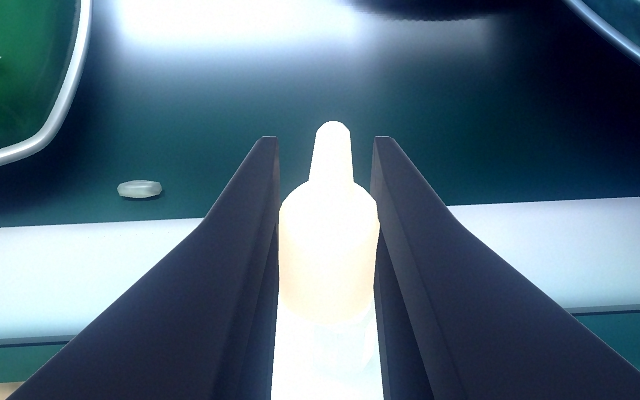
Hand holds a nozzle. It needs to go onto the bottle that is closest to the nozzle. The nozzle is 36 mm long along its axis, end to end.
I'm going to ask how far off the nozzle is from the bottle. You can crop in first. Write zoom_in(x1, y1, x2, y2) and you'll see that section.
zoom_in(150, 70, 480, 400)
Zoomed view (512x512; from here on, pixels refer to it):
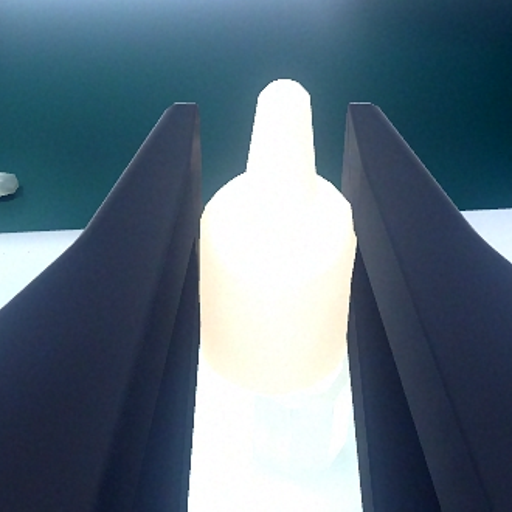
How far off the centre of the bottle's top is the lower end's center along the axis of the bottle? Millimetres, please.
5.6 mm
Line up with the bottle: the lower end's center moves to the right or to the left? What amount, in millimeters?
3.0 mm right
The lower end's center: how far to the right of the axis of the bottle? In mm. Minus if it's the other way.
-3.0
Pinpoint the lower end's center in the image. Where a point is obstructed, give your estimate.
[273, 335]
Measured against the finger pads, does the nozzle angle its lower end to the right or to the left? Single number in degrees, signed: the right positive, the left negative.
1
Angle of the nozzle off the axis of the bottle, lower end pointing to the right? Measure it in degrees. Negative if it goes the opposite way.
1
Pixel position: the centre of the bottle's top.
[299, 361]
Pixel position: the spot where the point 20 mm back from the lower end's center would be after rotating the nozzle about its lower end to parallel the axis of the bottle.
[276, 224]
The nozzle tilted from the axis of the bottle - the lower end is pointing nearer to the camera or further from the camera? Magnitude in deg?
5 deg nearer
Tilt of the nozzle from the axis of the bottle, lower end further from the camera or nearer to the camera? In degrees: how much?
5 deg nearer
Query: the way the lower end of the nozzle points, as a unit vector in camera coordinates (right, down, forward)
[0.00, 0.71, 0.70]
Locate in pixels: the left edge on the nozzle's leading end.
[199, 332]
